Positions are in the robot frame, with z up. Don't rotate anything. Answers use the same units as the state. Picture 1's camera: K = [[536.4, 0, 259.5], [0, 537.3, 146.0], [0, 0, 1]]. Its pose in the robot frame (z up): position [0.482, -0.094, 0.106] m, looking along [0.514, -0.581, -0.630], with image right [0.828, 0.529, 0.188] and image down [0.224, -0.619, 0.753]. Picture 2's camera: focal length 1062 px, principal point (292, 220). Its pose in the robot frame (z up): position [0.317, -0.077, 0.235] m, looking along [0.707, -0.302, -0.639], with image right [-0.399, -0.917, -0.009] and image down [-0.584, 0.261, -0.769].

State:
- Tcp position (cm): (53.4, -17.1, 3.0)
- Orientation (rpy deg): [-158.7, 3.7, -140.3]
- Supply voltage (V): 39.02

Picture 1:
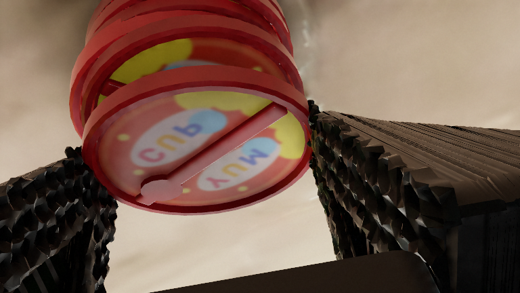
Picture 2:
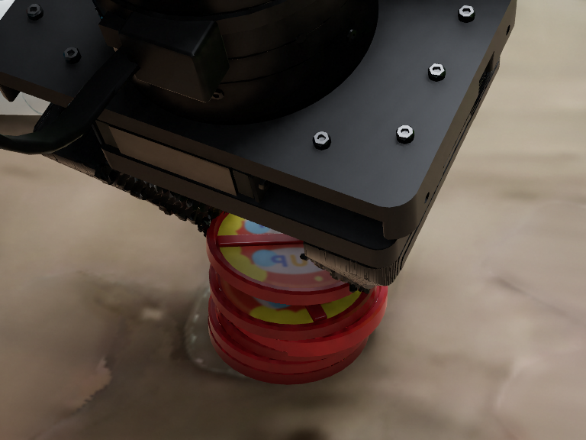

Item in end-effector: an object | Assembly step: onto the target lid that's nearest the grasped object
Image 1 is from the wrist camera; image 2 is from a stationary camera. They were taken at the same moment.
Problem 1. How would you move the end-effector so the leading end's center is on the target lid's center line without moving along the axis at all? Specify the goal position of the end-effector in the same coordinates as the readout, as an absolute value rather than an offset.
(53.4, -17.1, 3.0)
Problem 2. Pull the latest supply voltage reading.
39.02 V
